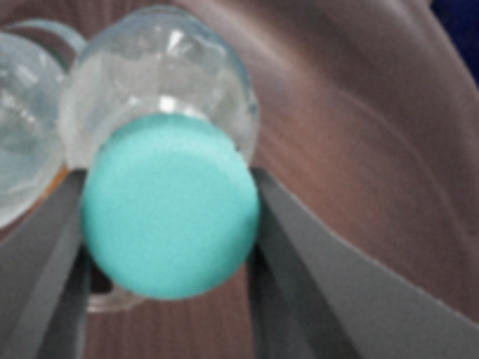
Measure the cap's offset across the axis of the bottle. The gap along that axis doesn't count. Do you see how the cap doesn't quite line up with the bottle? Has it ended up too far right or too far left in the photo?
It's ended up too far right.
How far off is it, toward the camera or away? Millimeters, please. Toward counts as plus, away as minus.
+1.9 mm
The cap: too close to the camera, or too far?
Too close
